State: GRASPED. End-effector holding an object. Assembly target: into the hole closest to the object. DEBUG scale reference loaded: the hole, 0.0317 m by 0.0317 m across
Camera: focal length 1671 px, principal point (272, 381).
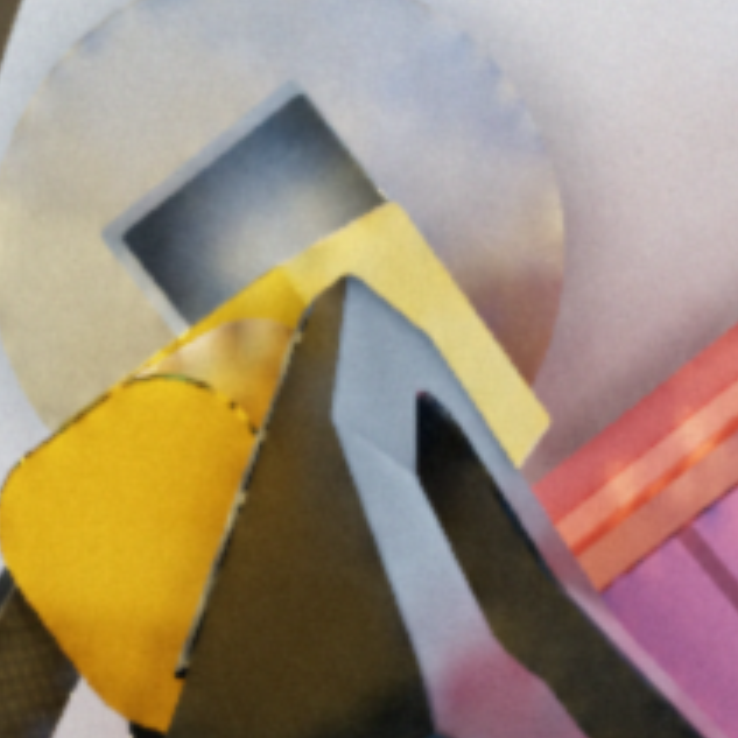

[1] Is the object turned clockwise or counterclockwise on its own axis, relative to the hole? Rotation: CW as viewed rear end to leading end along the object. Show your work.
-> Across its leading end, its midline runs from (292, 272) to (446, 490)
Matched to the hole, that would run from (287, 275) to (451, 487)
So it's rolled about 3° clockwise
So: clockwise

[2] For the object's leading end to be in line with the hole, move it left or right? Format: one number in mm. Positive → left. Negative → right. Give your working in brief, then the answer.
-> Leading end at (369, 381), hole at (271, 254)
Gap along the axis ≈ 17.3 mm
Pushed straight in, it lands at (373, 373)
Its miss has a component of 101.9 px right
Scale that way ≈ 7.94 px/mm
Offset = 101.9 / 7.94 = 12.8 mm
So: 12.8

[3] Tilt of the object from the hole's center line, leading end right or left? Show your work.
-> Leading end at (369, 381)
50 mm back along its center line: (201, 528)
If it were straight, that would be at (353, 417)
The difference has a component of 154.8 px left
At about 11.45 px/mm, that's 154.8 / 11.45 = 13.5 mm
Its rear end leans asin(13.5 / 50) = 16° that way, so its leading end points right
So: right

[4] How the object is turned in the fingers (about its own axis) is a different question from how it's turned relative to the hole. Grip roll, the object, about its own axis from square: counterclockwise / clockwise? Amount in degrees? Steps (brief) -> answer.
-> Across its leading end, its midline runs from (292, 272) to (446, 490)
Square in the fingers, that would run from (290, 273) to (448, 489)
So it's rolled about 1° clockwise
So: clockwise, 1 degree

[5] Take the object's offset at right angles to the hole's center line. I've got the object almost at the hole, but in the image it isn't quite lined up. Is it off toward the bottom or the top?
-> bottom

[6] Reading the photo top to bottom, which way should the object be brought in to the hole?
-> Toward the top

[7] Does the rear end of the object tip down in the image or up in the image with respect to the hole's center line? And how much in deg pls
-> down, 12 degrees

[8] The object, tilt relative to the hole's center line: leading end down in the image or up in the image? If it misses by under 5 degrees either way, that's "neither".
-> up
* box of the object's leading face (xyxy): [195, 196, 555, 553]
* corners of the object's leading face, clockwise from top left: (195, 342), (395, 196), (555, 423), (345, 553)
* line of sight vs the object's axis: 23 degrees
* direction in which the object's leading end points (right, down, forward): [0.35, -0.26, 0.90]
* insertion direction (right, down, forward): [0.08, -0.06, 0.99]
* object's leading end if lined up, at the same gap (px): (258, 252)
